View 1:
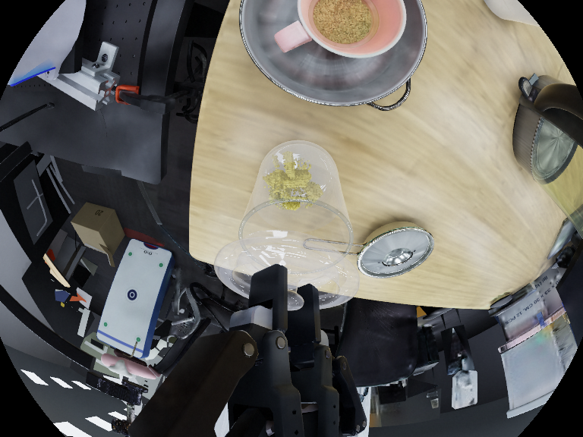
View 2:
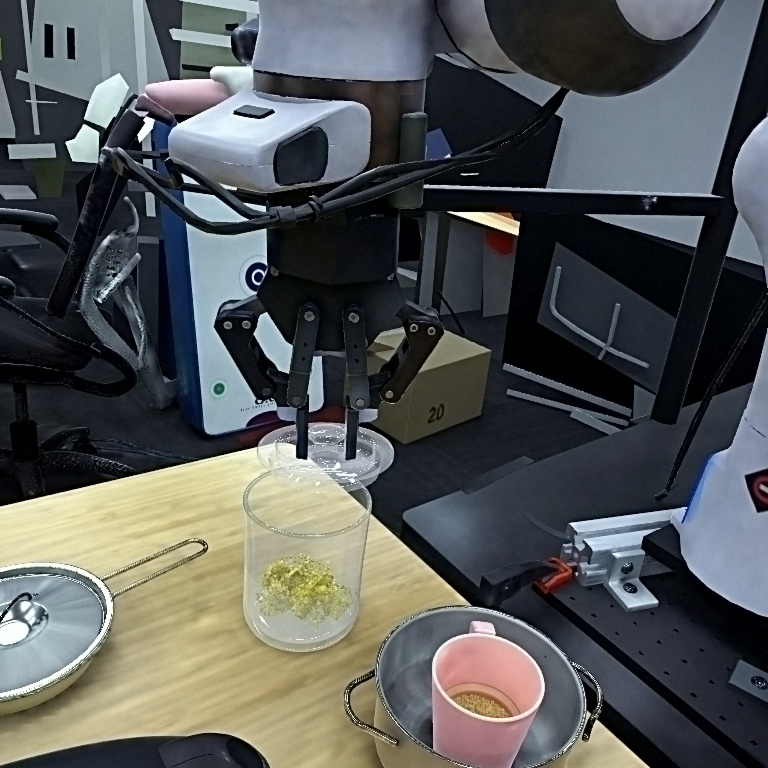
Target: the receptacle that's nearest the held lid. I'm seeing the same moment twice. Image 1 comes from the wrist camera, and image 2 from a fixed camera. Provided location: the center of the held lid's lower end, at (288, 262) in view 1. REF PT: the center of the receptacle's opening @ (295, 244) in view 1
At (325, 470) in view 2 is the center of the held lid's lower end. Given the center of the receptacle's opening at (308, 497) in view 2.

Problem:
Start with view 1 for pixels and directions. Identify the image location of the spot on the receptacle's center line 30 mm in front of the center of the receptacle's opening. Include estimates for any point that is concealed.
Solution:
(293, 279)

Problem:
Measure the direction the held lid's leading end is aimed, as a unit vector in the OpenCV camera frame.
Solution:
[0.14, -0.76, 0.64]

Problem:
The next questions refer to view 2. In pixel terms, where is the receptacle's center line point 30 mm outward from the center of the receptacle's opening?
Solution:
(310, 458)

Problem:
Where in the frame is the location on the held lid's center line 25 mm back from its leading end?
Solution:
(326, 435)

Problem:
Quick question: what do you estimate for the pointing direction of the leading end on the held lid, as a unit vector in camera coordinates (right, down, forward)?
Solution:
[-0.06, 0.96, 0.28]

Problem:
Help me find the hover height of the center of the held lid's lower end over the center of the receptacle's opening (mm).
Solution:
23.4 mm

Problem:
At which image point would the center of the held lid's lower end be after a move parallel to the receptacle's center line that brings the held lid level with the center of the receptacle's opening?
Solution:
(323, 500)

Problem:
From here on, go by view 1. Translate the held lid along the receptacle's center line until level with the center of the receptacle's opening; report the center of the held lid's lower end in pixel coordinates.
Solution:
(290, 235)

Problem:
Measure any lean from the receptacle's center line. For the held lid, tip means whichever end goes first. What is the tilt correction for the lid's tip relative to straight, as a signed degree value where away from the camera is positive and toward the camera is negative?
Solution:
+6°

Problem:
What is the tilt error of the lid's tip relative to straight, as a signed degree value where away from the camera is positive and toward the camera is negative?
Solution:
-6°

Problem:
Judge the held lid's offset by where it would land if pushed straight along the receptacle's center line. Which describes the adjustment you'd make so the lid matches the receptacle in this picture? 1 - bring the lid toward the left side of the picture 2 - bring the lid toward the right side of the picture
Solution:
2

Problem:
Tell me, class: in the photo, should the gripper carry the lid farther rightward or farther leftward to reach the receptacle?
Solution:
It should carry it farther rightward.

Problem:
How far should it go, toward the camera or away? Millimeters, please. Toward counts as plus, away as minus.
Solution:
-9.7 mm

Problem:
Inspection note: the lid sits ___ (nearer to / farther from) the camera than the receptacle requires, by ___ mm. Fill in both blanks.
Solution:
Nearer to, 9.7 mm

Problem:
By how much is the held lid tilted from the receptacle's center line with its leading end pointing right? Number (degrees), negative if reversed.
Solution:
+5

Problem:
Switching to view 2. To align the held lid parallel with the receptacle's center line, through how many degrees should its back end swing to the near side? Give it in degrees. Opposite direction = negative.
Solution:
+8

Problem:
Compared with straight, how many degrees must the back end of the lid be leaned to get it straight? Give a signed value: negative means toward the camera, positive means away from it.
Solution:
-8°

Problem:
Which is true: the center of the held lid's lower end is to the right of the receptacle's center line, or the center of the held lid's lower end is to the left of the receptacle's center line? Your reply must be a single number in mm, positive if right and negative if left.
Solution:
+10.0

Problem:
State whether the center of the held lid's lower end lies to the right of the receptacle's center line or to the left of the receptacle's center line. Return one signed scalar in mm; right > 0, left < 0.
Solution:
+10.0
